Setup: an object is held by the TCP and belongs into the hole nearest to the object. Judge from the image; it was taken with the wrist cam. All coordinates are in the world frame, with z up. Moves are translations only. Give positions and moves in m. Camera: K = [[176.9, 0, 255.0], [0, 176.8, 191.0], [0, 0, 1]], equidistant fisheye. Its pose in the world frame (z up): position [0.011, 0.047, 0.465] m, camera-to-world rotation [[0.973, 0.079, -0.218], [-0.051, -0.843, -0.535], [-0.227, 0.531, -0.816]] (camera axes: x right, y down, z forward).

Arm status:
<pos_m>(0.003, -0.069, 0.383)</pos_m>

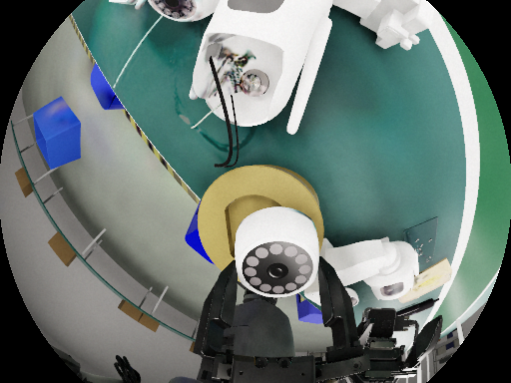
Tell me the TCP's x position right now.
0.003 m
